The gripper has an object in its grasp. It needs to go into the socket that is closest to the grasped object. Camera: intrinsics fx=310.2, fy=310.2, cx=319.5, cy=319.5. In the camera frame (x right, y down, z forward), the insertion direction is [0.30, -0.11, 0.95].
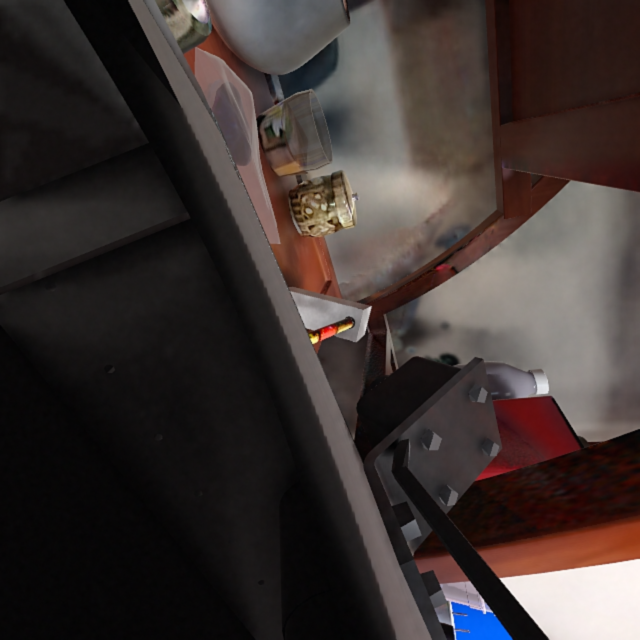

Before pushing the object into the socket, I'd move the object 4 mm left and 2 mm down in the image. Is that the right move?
No. Tilt the object's rear end 21° right and 7° up in the image, pivoting on its leading end. Then make that move, and slide it straight in.
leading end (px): (349,322)
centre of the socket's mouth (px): (348,322)
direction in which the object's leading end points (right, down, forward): [0.61, -0.21, 0.76]
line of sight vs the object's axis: 35°
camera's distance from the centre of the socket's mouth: 23.0 cm

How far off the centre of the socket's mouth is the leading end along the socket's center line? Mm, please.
Can't tell exactly when looking along the axis: roughly 0 to 21 mm. A side view would settle it.
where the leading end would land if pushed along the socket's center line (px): (354,319)
